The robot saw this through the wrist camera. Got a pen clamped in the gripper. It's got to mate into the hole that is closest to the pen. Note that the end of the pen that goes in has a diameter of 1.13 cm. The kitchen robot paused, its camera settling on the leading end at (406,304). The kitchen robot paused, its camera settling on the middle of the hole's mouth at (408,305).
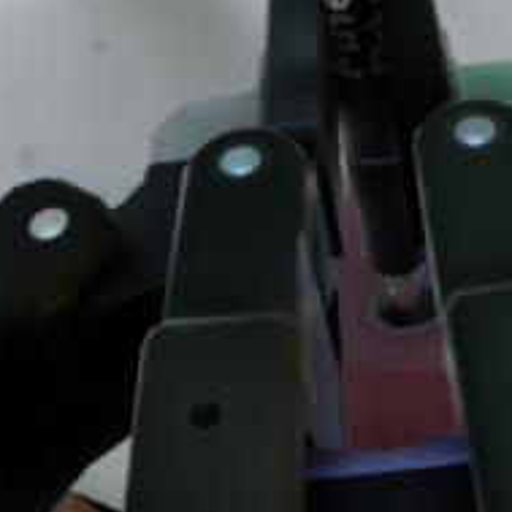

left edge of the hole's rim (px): (373,310)
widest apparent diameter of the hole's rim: 69 px
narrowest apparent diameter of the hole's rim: 44 px
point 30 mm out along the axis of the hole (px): (389,180)
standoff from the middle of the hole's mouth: 5.4 mm
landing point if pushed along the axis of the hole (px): (409,325)
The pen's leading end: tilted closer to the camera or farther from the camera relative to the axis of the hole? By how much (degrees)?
20° farther
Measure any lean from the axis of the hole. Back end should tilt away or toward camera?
away
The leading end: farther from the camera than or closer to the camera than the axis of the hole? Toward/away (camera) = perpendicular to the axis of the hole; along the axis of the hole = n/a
closer
